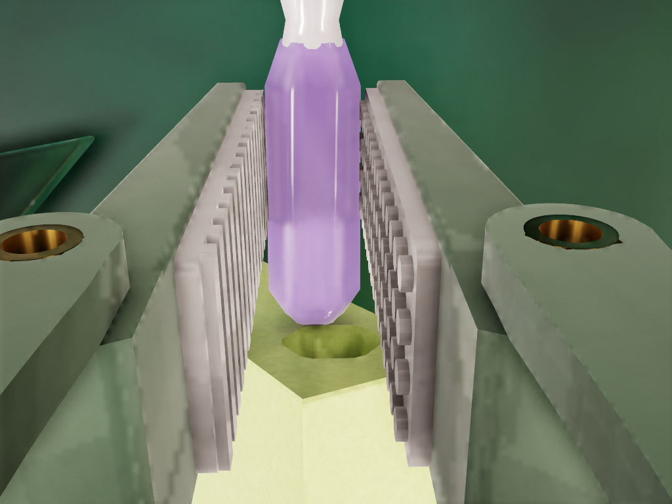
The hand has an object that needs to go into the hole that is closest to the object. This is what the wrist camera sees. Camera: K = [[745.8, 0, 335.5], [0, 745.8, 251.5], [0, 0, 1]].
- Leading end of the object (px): (314,311)
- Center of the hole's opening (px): (332,340)
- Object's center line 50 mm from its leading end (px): (312,25)
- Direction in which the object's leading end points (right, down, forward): [0.00, 0.92, 0.40]
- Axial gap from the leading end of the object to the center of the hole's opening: 3 mm
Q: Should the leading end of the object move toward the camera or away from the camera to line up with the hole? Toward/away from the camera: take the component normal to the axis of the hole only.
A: Toward
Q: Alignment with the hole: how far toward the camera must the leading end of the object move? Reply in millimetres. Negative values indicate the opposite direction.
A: 7
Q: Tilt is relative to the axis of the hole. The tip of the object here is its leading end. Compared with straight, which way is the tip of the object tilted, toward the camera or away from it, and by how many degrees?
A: Away from the camera, 10°
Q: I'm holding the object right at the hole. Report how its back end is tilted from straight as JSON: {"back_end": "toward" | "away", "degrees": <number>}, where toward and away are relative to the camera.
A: {"back_end": "toward", "degrees": 10}
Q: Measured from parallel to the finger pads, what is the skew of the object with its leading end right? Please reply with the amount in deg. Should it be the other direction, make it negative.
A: -1
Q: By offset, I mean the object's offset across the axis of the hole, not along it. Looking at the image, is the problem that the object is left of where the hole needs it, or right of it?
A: It's left of it.
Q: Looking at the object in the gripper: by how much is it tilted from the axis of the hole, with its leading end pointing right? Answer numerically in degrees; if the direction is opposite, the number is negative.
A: 0
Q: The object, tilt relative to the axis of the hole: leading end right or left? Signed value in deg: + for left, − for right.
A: 0
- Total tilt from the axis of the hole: 10°
